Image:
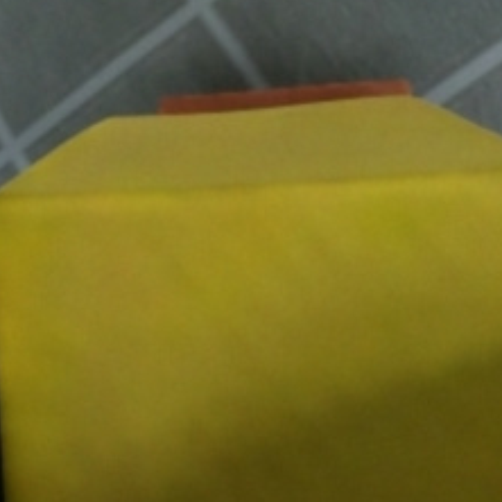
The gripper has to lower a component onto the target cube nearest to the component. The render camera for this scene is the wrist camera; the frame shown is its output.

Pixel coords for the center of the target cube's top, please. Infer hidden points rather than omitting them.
x=271, y=230
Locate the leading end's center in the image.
x=264, y=259
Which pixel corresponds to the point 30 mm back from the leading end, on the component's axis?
x=273, y=417
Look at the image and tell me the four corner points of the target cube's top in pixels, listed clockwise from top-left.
x=130, y=98, x=410, y=75, x=438, y=386, x=143, y=375
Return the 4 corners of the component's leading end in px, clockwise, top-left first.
x=104, y=108, x=413, y=94, x=423, y=408, x=122, y=416
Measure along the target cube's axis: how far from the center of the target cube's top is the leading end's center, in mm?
Can't tell exactly from nearly end-on: probably 0 to 11 mm. A look from the side would help.
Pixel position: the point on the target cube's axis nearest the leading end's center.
x=259, y=240
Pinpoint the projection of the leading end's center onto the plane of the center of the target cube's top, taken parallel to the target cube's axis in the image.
x=276, y=248
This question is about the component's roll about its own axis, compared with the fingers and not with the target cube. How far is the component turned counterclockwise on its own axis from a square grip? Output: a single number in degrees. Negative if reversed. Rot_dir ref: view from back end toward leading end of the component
-1
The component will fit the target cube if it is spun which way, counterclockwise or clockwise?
counterclockwise
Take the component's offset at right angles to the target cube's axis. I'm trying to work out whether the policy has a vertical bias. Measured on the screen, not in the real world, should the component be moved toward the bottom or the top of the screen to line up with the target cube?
Top
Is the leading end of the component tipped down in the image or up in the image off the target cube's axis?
Up
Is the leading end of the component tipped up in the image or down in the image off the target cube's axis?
Up
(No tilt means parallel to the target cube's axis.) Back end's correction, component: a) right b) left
b
